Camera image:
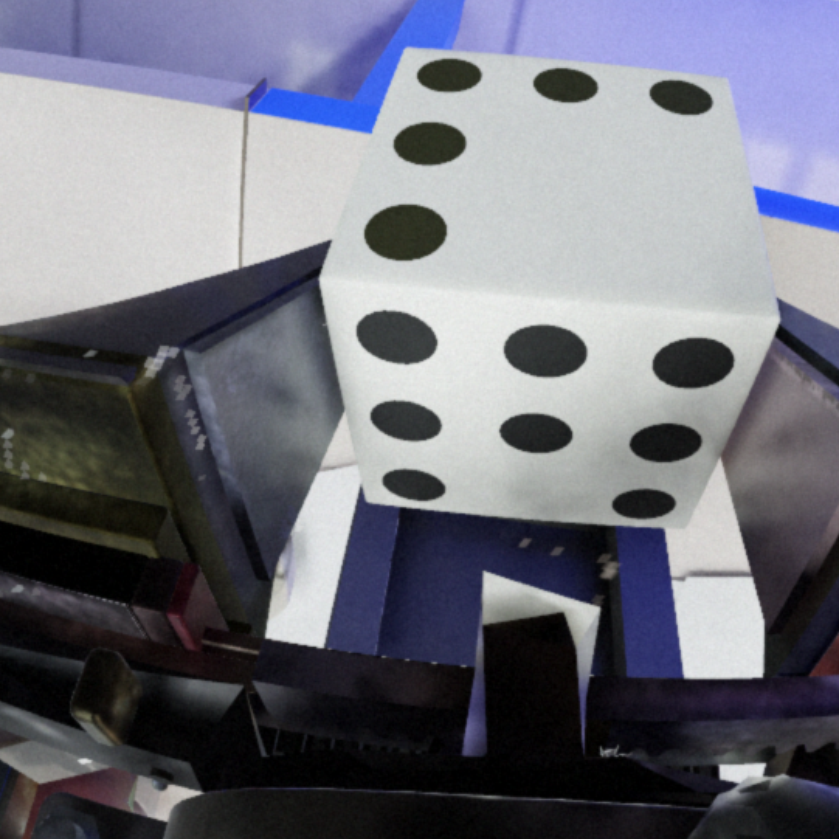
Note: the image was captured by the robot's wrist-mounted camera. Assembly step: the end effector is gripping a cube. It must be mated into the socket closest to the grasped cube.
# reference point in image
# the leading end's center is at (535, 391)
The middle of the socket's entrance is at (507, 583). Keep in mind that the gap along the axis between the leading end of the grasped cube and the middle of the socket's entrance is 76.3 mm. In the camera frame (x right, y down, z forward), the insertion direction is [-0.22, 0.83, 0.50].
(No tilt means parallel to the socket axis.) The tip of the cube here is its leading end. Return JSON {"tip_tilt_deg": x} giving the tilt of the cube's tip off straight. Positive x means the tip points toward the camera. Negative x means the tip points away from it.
{"tip_tilt_deg": -15}
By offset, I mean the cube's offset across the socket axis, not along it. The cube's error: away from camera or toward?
Toward the camera.
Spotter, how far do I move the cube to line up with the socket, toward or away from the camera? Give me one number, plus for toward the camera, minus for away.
-10.1 mm
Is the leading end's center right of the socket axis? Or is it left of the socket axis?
left
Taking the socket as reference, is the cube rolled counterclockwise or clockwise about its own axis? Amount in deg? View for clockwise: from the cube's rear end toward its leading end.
clockwise, 1°
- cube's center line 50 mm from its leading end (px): (556, 196)
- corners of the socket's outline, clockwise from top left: (404, 480), (614, 512), (628, 697), (372, 666)
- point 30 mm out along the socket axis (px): (529, 514)
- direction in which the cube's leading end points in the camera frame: [-0.08, 0.71, 0.70]
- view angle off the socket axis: 37°
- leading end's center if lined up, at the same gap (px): (574, 370)
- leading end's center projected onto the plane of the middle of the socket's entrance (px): (475, 606)
